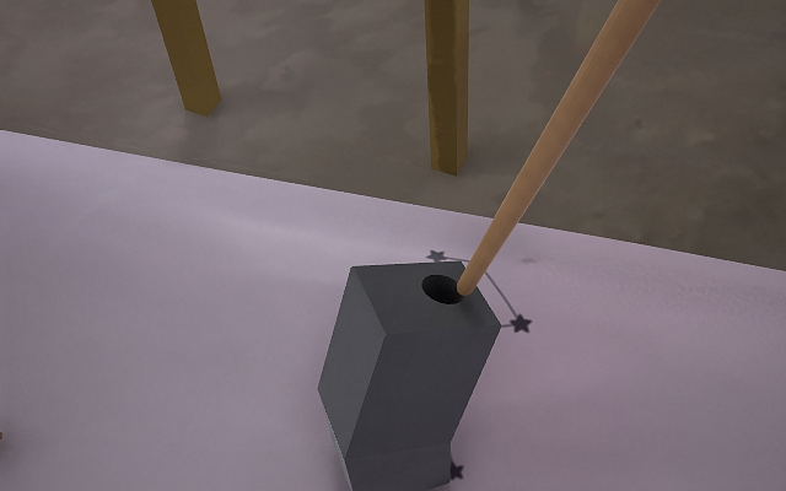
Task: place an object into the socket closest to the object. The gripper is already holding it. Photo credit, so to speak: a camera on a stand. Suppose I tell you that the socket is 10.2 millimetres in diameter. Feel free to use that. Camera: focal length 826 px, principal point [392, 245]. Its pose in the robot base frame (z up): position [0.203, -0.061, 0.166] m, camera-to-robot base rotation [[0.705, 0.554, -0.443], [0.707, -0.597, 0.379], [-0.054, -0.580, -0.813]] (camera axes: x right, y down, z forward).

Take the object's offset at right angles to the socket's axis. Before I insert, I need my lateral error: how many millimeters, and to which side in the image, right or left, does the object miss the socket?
4.4 mm, right
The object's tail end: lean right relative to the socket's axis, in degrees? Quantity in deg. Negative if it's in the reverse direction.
+7
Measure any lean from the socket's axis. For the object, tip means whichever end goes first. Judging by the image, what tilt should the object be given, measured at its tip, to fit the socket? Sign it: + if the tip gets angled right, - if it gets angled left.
7°
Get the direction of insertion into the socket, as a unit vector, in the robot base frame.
[0.00, -0.41, -0.91]
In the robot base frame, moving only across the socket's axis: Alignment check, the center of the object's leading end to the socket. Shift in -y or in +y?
-y
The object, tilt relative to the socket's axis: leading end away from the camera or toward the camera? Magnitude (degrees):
away, 7 degrees
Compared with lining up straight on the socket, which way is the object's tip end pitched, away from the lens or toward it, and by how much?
Away from the lens, 7°
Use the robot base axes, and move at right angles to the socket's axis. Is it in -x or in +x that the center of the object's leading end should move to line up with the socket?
-x
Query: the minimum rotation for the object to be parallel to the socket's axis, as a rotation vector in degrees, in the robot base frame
[-3, -9, 4]
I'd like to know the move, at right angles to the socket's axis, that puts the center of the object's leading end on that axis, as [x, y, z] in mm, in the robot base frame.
[-4.0, -1.6, 0.7]
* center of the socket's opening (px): [443, 289]
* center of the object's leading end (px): [462, 290]
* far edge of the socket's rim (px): [448, 276]
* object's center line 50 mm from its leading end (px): [563, 125]
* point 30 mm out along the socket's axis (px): [482, 183]
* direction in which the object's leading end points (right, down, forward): [-0.32, 0.66, 0.68]
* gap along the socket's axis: 1.8 mm
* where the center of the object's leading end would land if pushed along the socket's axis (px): [460, 296]
